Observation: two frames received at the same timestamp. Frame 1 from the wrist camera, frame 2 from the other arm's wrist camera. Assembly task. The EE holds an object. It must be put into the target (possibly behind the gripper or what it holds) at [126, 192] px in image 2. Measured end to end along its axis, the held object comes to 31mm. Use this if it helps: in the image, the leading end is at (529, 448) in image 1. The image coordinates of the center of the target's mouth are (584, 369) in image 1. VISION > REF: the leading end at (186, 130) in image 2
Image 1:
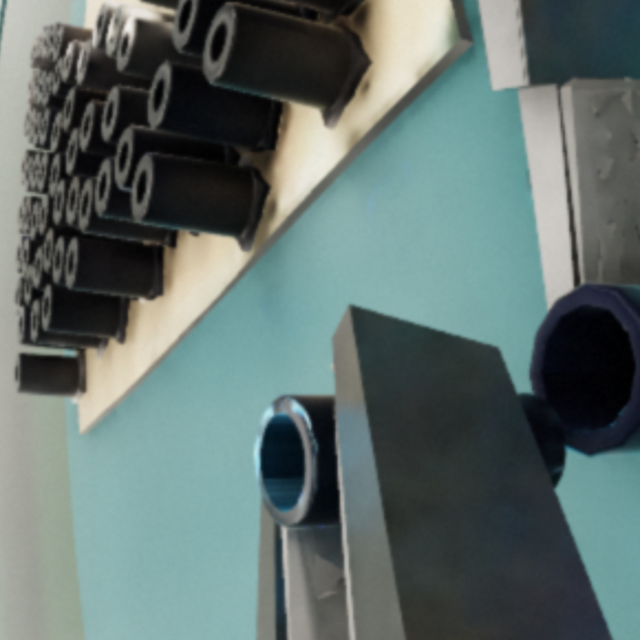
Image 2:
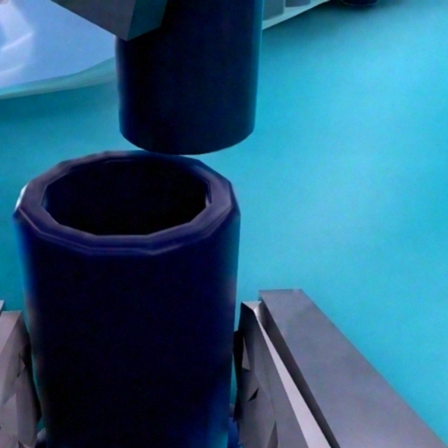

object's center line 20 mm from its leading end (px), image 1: (381, 458)
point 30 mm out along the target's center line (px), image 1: (343, 360)
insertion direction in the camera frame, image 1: [0.82, 0.12, 0.55]
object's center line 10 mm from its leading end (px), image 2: (187, 11)
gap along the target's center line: 1.1 mm
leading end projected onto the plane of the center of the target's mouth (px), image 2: (186, 141)
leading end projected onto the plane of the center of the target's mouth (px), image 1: (536, 447)
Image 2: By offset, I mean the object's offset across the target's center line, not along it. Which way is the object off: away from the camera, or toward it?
away
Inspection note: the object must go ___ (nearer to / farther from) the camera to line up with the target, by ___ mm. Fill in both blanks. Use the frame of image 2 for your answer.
Nearer to, 10.2 mm
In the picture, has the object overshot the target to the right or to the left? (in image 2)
It has overshot to the right.
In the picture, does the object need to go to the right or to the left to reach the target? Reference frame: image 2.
It needs to go to the left.
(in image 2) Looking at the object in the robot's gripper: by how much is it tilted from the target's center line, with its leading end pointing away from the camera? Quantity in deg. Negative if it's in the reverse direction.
-1
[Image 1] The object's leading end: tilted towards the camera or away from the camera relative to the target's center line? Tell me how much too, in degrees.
1° away
